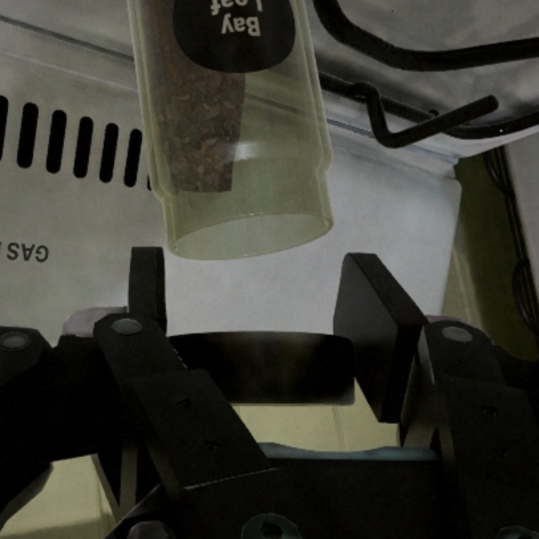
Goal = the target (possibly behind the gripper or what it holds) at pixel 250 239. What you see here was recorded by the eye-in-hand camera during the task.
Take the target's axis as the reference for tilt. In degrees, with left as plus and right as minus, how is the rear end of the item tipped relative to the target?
+7°
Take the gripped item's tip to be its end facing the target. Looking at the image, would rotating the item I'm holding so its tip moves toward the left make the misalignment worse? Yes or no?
No
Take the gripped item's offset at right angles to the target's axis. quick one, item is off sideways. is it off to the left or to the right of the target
to the left
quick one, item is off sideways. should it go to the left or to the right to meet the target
to the right
